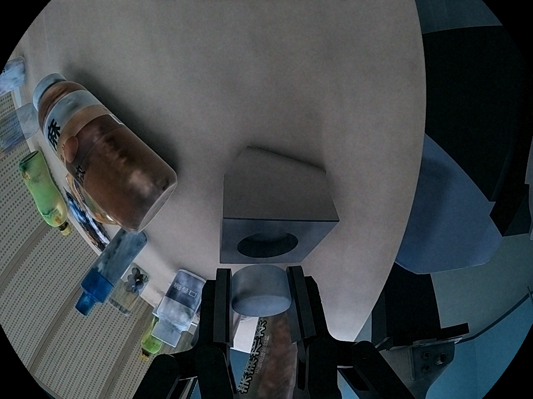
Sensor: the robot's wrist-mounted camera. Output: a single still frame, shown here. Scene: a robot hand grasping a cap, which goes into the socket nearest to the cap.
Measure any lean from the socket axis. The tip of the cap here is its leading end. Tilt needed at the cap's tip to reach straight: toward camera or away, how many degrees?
Toward, 15°
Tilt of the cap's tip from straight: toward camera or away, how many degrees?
Away, 15°
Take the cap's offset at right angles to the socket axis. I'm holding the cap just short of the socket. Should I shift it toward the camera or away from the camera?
I should shift it toward the camera.
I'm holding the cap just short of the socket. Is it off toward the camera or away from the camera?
It's off away from the camera.
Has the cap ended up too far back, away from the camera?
Yes
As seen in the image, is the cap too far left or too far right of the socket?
Too far left
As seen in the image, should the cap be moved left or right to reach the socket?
Right
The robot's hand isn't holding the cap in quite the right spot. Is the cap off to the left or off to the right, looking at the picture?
It's off to the left.
